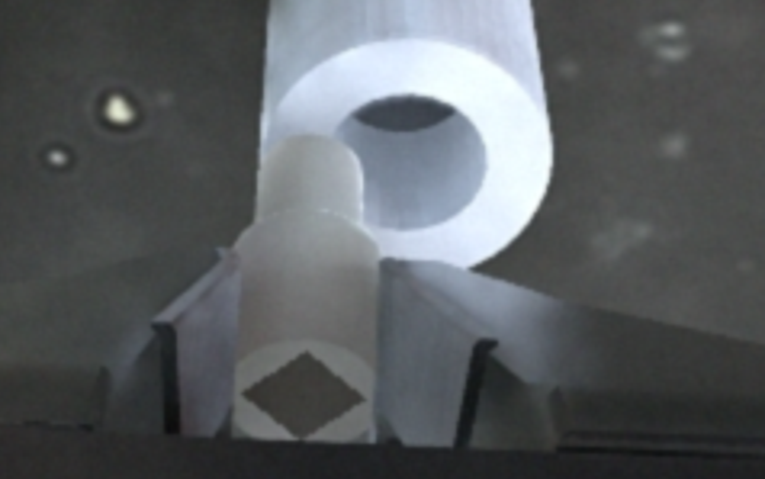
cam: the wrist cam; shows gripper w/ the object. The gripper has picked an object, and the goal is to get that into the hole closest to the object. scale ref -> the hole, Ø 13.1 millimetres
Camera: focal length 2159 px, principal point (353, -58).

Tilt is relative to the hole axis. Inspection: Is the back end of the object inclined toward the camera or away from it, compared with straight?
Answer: The back end is inclined 6° away from the camera.
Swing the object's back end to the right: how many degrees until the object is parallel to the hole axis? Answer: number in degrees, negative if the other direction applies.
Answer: 0
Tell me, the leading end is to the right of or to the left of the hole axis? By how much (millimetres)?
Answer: 7.7 mm left
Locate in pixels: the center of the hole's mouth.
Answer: (405, 163)
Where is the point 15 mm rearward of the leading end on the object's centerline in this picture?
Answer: (306, 299)
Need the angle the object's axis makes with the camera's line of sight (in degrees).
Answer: 40
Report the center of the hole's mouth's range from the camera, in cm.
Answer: 17.6 cm
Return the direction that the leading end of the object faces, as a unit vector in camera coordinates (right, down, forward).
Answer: [0.00, -0.56, 0.83]
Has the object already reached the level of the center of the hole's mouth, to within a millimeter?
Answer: Yes
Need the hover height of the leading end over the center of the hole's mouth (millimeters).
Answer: 0.4
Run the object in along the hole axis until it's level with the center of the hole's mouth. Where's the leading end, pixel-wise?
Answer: (310, 167)
